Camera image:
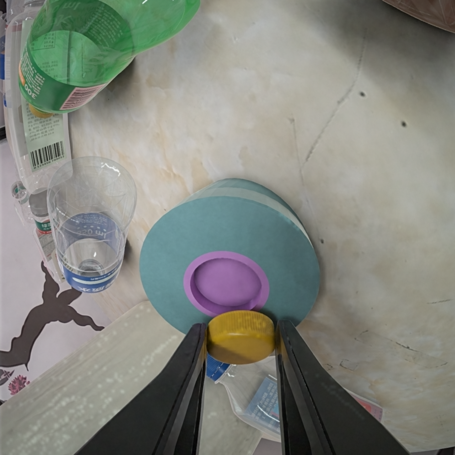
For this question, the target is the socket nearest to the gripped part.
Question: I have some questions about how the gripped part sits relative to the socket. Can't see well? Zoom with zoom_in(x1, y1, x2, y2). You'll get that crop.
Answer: zoom_in(180, 220, 340, 380)
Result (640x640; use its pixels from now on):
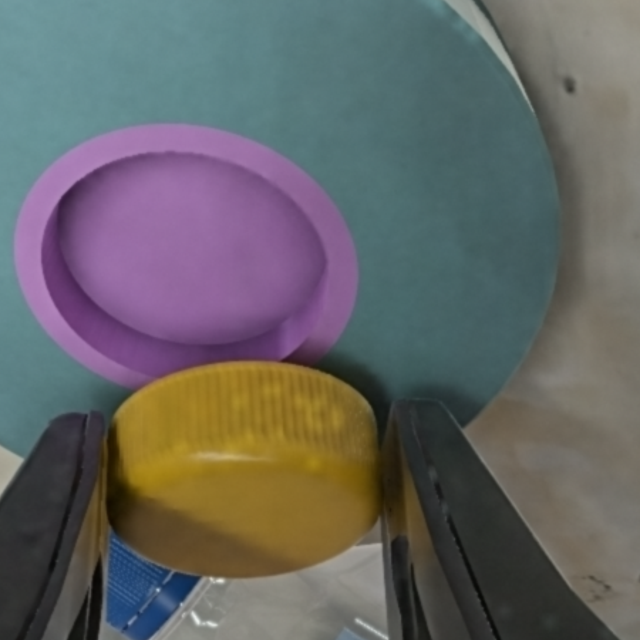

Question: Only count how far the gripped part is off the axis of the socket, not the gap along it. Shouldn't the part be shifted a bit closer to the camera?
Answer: Yes

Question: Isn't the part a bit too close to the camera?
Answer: No

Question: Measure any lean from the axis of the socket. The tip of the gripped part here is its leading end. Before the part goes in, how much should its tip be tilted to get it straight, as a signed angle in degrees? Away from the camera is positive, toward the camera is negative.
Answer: +8°

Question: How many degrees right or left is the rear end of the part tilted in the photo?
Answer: 8° right.

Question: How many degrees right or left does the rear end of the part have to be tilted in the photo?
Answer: 8° left.
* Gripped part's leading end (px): x=242, y=441
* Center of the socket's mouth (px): x=182, y=277
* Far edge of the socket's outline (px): x=168, y=380
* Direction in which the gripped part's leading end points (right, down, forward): [0.00, -0.51, 0.86]
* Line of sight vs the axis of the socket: 38°
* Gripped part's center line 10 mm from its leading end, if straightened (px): x=233, y=509
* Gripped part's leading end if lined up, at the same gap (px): x=173, y=314
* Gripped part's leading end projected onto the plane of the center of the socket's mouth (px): x=247, y=402
